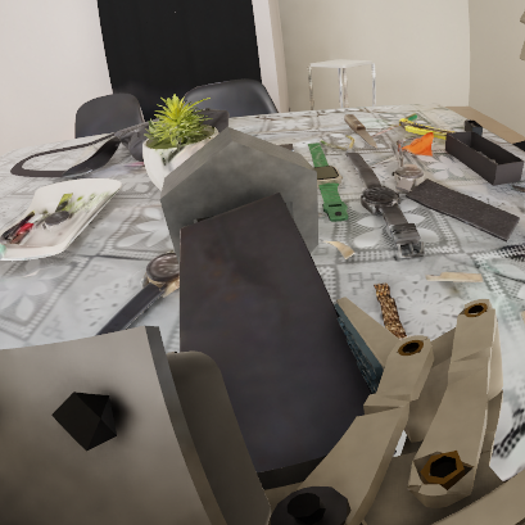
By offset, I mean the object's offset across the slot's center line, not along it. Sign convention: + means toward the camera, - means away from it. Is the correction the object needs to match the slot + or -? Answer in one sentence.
The correction is -.

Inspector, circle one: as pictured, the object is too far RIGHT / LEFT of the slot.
Left

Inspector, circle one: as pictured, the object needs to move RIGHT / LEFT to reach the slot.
Right

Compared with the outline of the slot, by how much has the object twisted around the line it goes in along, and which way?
Anticlockwise, 12.6°.

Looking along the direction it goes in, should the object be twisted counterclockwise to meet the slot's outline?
No.

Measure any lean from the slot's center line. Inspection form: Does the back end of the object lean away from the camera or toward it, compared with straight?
The back end leans 5.1° away from the camera.

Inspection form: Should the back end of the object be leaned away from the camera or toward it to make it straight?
The back end should be leaned 5.1° toward the camera.
